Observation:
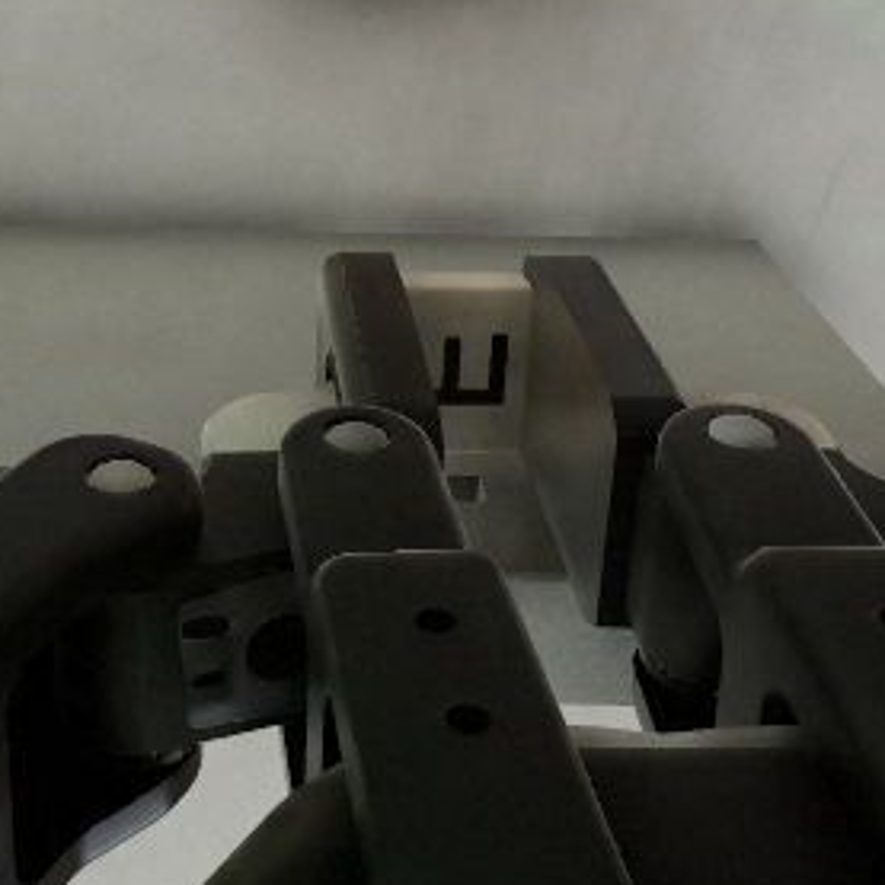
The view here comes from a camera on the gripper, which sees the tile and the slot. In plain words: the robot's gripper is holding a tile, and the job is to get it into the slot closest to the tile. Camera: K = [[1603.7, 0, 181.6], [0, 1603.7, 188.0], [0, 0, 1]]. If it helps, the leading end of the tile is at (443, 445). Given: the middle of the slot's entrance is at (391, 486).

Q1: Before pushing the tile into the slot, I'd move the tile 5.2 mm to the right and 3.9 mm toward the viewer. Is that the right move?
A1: No. That move goes the wrong way. Move the tile 5.2 mm to the left and 3.9 mm toward the viewer. Then slide it straight in.
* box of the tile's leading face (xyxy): [352, 434, 537, 456]
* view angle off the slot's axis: 59.8°
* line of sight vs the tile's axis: 62.3°
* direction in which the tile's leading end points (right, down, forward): [0.00, 0.95, 0.33]
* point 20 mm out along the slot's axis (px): (403, 315)
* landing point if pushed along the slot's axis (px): (441, 473)
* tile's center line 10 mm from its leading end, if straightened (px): (450, 361)
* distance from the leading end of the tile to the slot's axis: 6.5 mm
